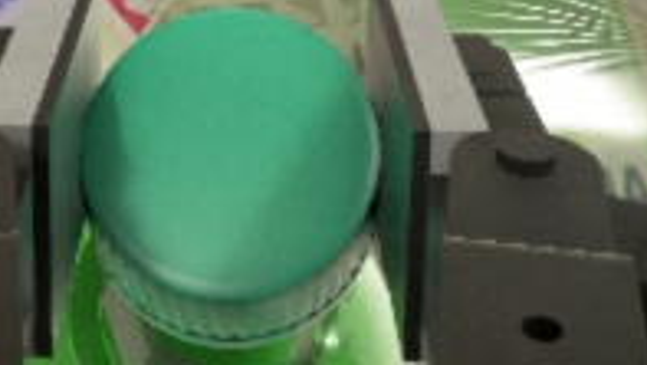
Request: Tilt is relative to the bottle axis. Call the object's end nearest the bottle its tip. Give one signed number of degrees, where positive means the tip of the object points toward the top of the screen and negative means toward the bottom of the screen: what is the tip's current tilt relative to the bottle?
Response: 2.6
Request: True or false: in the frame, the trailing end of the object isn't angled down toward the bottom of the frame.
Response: False
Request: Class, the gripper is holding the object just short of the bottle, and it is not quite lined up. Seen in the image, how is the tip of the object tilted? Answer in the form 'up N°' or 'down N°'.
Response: up 2.6°
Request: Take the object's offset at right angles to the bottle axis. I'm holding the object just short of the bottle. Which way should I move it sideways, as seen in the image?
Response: Right.
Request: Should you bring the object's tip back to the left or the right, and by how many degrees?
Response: The left, 14.4°
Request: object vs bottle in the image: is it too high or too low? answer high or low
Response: high
